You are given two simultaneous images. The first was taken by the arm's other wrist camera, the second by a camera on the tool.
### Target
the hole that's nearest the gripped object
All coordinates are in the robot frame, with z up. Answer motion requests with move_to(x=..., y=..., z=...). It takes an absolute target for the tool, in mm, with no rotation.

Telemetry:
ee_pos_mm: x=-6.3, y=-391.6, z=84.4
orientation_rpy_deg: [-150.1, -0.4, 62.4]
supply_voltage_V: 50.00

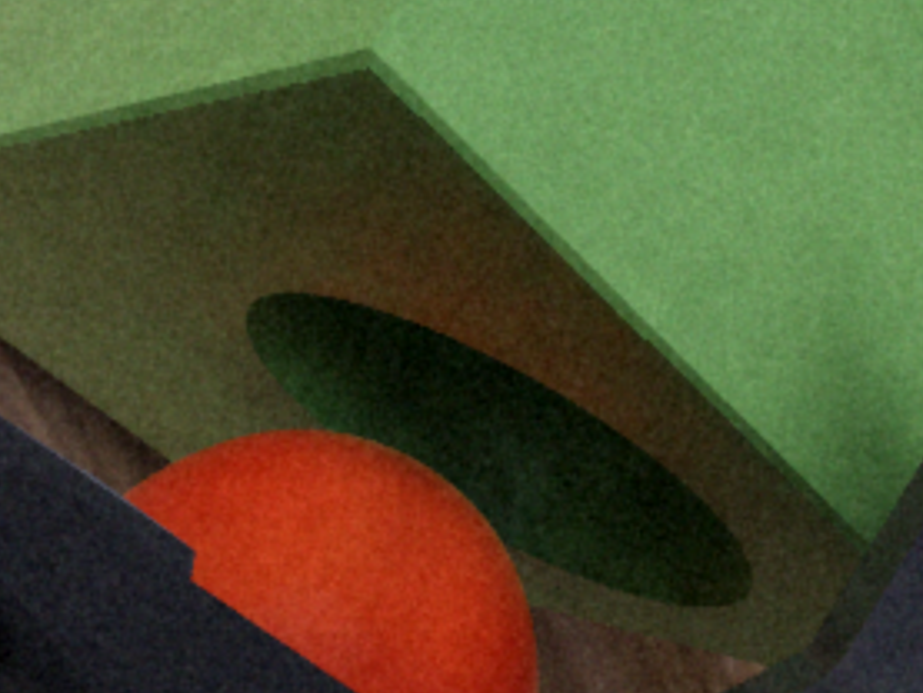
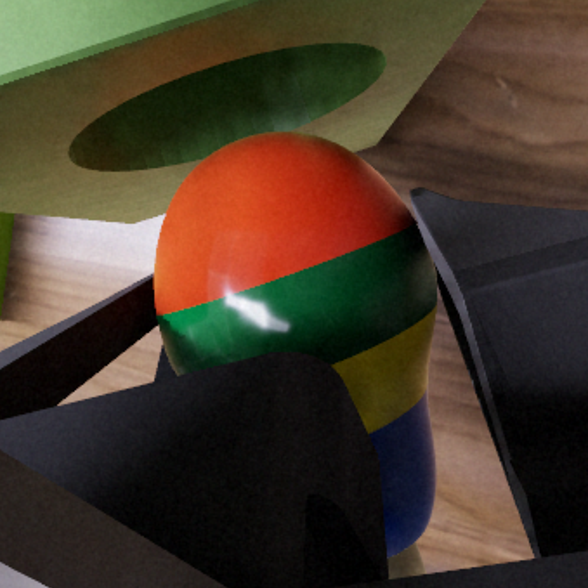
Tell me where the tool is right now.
x=-6.3, y=-391.6, z=84.4
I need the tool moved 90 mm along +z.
move_to(x=-6.3, y=-391.6, z=174.4)
